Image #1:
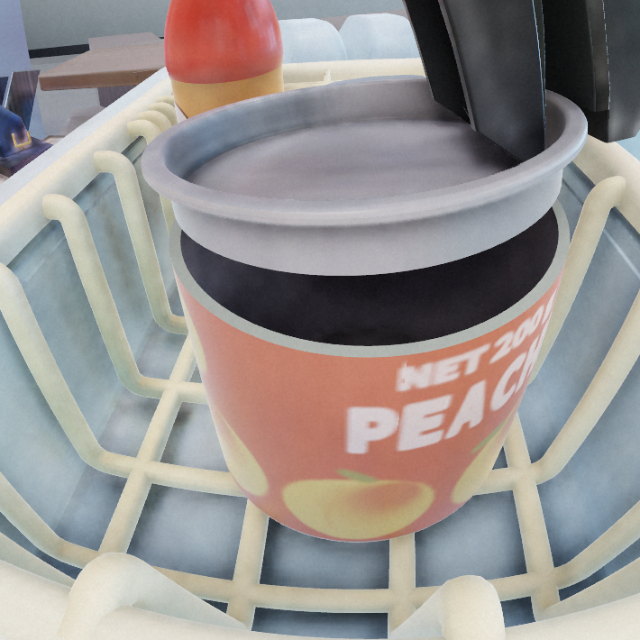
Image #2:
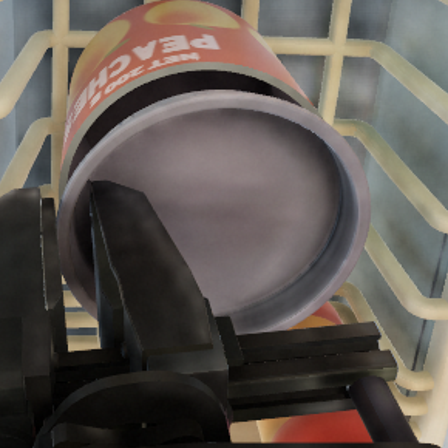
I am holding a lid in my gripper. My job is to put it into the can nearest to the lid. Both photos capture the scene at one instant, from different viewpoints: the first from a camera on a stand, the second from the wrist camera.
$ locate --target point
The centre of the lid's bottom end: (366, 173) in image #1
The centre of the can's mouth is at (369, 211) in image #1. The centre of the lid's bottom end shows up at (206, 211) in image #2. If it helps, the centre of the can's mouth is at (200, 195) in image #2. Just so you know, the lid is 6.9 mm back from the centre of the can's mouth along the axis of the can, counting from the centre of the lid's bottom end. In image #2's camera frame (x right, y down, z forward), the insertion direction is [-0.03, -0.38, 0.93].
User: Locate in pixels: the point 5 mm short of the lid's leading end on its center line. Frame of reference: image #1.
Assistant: (363, 142)
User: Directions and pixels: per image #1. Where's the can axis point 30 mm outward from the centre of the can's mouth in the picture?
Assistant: (363, 22)
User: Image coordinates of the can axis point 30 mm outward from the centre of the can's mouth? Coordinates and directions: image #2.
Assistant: (222, 274)
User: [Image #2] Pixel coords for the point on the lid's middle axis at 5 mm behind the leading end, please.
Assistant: (211, 225)
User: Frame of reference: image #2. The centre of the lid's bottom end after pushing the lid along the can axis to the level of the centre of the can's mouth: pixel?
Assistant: (202, 195)
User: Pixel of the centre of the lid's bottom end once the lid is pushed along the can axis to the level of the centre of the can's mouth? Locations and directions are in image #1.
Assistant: (366, 212)
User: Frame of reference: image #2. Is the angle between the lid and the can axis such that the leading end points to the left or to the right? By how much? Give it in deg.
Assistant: Left, 0.7°
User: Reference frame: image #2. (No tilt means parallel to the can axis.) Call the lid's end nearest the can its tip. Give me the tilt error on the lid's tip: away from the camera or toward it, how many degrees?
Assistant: Toward the camera, 6.2°
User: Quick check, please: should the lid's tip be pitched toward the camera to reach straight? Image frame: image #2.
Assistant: No
